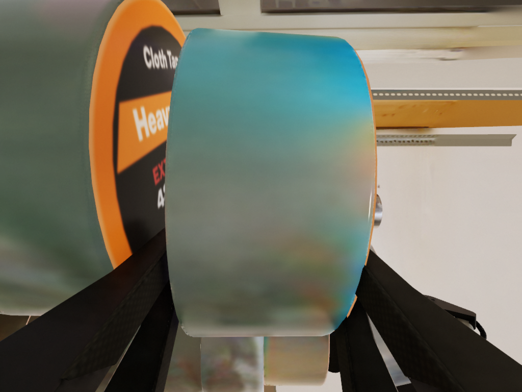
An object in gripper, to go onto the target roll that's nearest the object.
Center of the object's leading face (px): (204, 188)
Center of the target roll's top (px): (181, 165)
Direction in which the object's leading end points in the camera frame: [-1.00, -0.03, -0.06]
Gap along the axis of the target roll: 9.0 mm
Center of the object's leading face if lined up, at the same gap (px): (201, 165)
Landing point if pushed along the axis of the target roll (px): (185, 188)
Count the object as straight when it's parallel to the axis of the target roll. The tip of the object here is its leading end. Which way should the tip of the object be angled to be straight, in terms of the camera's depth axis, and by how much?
Away from the camera, 5°
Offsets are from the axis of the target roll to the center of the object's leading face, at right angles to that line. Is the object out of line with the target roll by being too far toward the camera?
No
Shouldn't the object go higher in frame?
Yes
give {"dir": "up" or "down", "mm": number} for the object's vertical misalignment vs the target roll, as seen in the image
{"dir": "down", "mm": 10.6}
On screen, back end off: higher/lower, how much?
Lower, 2°
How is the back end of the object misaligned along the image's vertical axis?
Tilted down
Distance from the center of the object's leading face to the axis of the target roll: 11.5 mm
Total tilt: 5°
